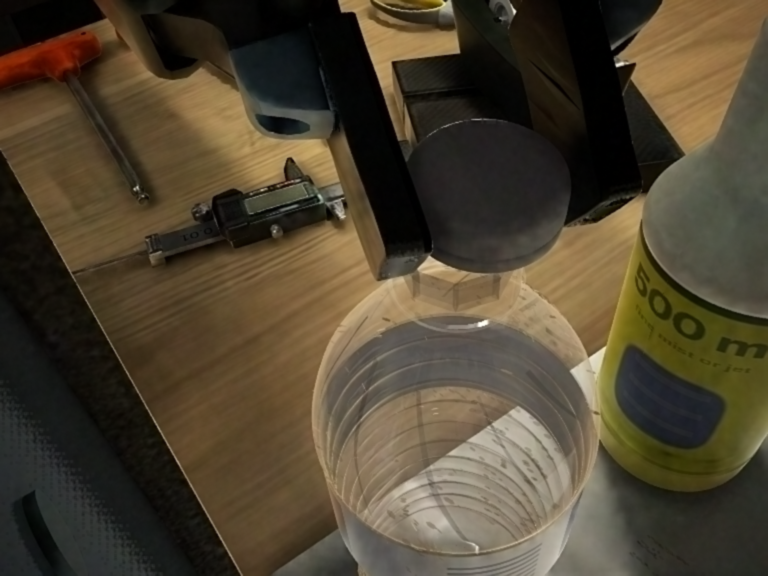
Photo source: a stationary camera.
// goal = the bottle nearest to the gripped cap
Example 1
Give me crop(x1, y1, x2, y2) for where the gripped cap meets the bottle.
crop(330, 140, 620, 430)
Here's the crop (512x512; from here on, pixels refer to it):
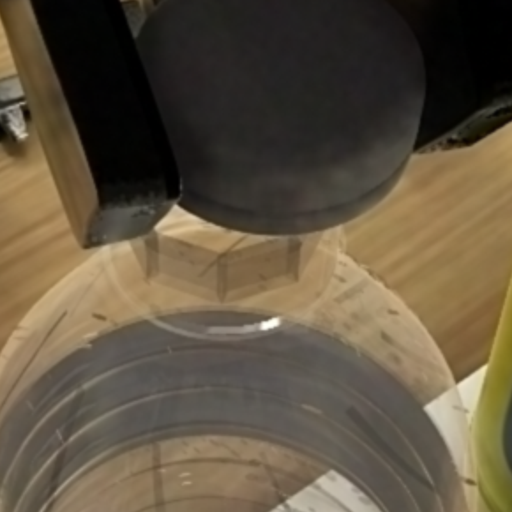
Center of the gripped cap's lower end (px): [269, 126]
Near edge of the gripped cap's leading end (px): [265, 239]
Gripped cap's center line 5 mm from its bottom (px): [274, 89]
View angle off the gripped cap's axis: 42 deg
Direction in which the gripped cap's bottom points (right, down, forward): [0.03, 0.58, 0.81]
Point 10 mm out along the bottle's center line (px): [225, 110]
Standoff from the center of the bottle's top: 10.0 mm
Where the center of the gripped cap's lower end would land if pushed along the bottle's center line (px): [265, 200]

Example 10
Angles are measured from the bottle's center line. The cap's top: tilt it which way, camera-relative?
Away from the camera.

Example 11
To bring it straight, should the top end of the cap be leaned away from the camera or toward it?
Lean it 6 degrees away from the camera.

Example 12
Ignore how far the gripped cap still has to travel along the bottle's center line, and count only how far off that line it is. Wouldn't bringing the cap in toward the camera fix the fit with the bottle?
No

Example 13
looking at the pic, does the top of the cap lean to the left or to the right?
right

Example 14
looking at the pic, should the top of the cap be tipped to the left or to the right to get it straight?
left
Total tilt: 6 deg
